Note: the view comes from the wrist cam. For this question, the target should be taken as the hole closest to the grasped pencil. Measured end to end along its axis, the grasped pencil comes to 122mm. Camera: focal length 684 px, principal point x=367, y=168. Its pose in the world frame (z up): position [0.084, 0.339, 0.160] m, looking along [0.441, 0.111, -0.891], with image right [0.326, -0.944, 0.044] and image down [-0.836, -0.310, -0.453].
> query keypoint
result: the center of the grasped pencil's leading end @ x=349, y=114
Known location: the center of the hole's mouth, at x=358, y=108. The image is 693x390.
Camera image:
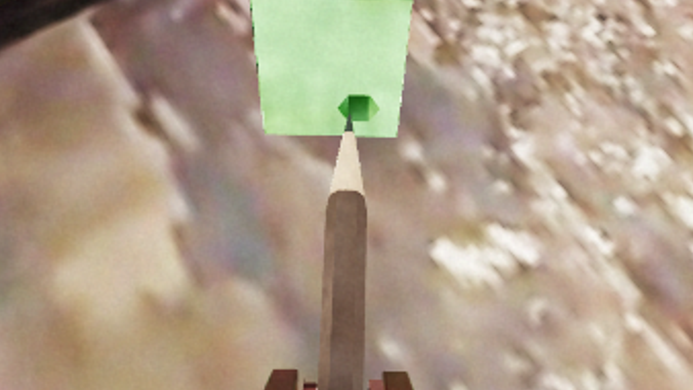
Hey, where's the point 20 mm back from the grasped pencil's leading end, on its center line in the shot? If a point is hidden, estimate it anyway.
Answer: x=346, y=217
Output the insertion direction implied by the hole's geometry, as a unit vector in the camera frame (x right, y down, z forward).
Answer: [-0.01, -0.78, 0.62]
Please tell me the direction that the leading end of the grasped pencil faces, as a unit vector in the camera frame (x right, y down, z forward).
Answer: [0.02, -0.92, 0.40]
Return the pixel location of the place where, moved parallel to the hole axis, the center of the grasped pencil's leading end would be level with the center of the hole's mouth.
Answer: x=349, y=101
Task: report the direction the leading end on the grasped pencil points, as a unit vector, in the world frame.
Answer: [0.95, 0.31, 0.06]
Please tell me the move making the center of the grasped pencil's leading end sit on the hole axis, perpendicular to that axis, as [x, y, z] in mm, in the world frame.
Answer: [0.2, -1.8, -1.7]
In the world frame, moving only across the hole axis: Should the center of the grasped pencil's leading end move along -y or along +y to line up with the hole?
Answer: -y
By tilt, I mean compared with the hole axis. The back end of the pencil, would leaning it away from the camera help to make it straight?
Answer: No
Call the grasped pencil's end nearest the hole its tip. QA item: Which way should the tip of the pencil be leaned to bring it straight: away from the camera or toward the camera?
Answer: The tip should be leaned 14.9° away from the camera.
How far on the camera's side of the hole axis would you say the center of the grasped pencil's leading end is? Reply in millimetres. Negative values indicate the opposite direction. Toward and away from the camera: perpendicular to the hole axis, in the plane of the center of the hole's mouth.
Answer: 1.8
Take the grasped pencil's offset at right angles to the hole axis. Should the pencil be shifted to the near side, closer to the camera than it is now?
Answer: No
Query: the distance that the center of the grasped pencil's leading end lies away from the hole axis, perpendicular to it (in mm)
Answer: 2.5
